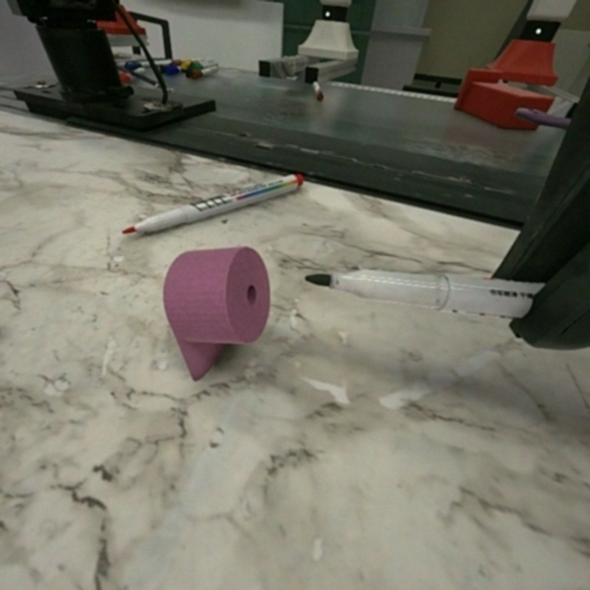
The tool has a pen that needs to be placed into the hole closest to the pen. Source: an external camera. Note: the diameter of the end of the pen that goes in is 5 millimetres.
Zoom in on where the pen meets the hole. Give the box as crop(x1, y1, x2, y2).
crop(150, 170, 370, 390)
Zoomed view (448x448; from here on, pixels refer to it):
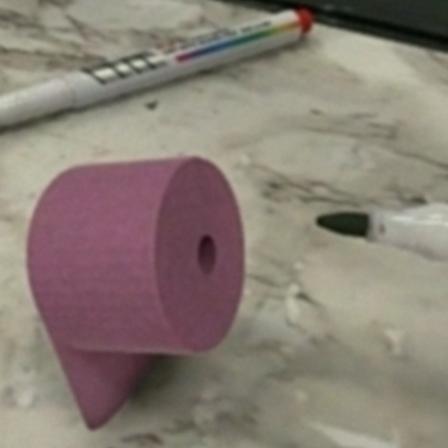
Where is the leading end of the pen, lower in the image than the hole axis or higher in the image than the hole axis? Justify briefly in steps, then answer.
Leading end at (315, 220), hole at (207, 254)
Gap along the axis ≈ 18.4 mm
Pushed straight in, it lands at (190, 224)
Its miss has a component of 30.4 px up in the image
Scale that way ≈ 6.77 px/mm
Offset = 30.4 / 6.77 = 4.5 mm
Final answer: higher
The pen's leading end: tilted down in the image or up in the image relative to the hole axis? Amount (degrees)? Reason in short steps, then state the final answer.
Leading end at (315, 220)
10 mm back along its center line: (390, 228)
If it were straight, that would be at (390, 217)
The difference has a component of 10.1 px down in the image
At about 7.68 px/mm, that's 10.1 / 7.68 = 1.3 mm
Its tail end leans asin(1.3 / 10) = 7° that way, so its leading end points up in the image
Final answer: up, 7°
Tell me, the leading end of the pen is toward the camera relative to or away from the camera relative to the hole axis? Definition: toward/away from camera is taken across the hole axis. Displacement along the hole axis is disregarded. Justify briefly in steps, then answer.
Leading end at (315, 220), hole at (207, 254)
Gap along the axis ≈ 18.4 mm
Pushed straight in, it lands at (190, 224)
Its miss has a component of 15.4 px toward the camera
Scale that way ≈ 3.2 px/mm
Offset = 15.4 / 3.2 = 4.8 mm
Final answer: toward
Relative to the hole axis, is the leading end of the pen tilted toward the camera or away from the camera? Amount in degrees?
toward, 17°
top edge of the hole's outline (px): (206, 234)
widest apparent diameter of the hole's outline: 41 px
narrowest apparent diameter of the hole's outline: 19 px
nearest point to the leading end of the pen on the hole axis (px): (325, 252)
